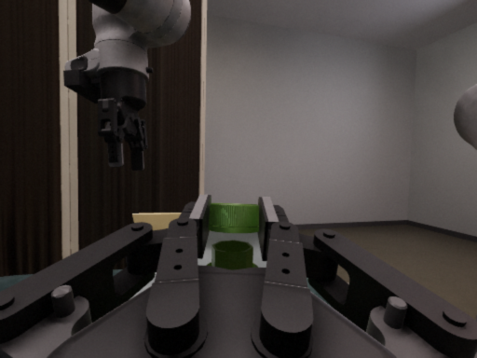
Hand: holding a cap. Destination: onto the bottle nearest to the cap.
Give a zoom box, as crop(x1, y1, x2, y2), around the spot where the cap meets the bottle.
crop(180, 180, 280, 280)
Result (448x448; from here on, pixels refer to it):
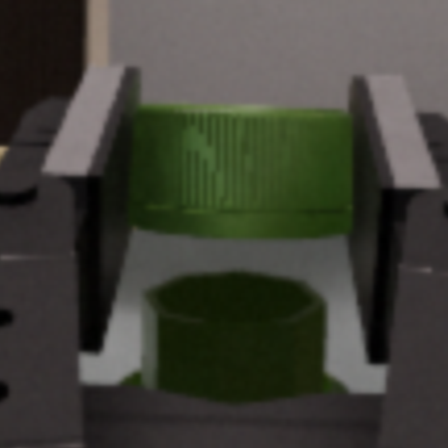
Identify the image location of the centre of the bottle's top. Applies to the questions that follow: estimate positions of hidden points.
[234, 296]
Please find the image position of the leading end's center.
[239, 226]
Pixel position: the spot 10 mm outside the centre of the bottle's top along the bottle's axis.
[235, 222]
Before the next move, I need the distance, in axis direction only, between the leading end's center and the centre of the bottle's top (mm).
10 mm
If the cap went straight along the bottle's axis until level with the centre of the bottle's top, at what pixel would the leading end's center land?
[238, 297]
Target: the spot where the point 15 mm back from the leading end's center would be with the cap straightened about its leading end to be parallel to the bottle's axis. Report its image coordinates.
[242, 114]
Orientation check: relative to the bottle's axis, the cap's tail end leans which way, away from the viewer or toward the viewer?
Away
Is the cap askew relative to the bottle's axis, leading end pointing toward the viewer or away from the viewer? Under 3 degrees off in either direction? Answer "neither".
Toward
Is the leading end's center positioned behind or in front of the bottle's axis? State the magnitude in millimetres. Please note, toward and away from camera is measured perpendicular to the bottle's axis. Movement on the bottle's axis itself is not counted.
0 mm
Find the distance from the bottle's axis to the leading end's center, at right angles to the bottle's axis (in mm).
1 mm
